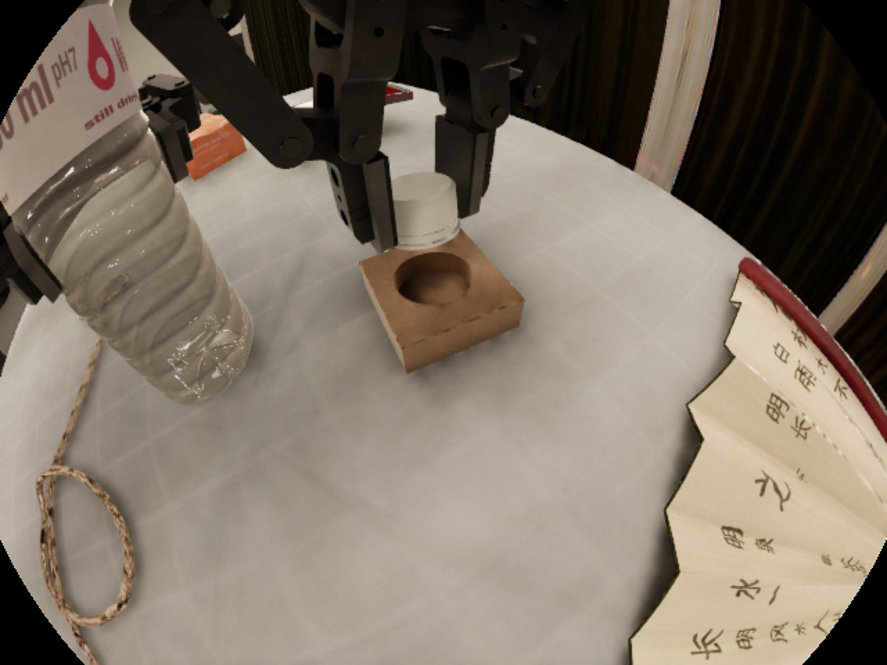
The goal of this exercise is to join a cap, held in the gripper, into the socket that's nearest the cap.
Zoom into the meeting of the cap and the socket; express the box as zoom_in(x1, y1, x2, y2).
zoom_in(350, 130, 550, 330)
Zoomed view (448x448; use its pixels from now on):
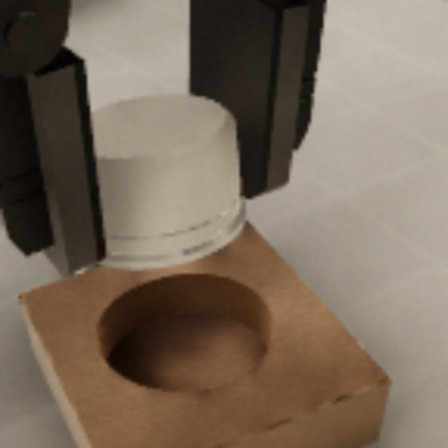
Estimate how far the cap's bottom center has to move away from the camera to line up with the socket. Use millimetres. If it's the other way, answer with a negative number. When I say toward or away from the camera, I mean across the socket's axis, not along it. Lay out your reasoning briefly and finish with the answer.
Bottom at [155, 219], socket at [184, 326]
Gap along the axis ≈ 23.9 mm
Pushed straight in, it lands at [165, 319]
Its miss has a component of 9.2 px away from the camera
Scale that way ≈ 3.45 px/mm
Offset = 9.2 / 3.45 = 2.7 mm
Answer: -2.7
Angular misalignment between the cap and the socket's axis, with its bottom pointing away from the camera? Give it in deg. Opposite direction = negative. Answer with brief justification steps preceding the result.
If it were straight, the cap would be seen about 55° from end-on
It's seen about 60° from end-on
Its back end leans 60 - 55 = 5° away from the camera, so its bottom points toward the camera
Answer: -5
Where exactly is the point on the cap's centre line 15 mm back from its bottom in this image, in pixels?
[144, 143]
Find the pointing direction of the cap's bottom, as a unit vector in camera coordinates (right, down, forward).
[0.08, 0.66, 0.74]
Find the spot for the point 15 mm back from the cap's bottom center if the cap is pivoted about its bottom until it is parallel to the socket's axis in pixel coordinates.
[148, 146]
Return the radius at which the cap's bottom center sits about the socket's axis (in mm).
4.6 mm
